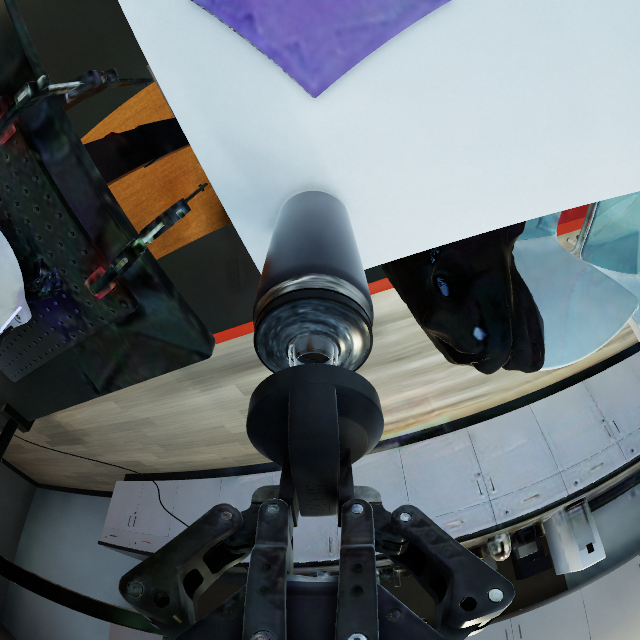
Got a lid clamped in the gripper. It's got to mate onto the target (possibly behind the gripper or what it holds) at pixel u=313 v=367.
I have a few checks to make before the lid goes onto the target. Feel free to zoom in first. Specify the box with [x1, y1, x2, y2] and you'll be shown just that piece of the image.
[220, 290, 460, 530]
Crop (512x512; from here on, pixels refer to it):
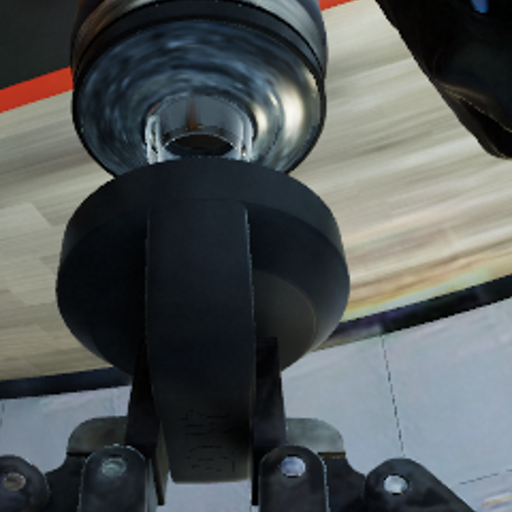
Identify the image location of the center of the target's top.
(199,164)
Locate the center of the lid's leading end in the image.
(202,262)
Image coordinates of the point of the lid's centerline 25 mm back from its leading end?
(204,338)
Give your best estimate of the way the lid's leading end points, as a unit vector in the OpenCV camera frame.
[-0.03, -0.53, 0.85]
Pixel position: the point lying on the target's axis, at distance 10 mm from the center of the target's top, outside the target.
(199,191)
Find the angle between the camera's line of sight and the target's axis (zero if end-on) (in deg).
47
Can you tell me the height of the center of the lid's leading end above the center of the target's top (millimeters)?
24.0
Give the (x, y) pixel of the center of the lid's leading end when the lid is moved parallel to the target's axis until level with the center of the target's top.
(201,195)
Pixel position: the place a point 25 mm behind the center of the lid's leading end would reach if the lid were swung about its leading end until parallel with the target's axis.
(202,344)
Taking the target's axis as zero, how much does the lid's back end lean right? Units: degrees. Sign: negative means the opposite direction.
+1
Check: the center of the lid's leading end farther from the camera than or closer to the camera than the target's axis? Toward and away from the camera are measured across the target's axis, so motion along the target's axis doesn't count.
farther
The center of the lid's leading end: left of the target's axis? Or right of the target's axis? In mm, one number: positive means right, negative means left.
+0.7
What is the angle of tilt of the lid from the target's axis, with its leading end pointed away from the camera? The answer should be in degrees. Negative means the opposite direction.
+7
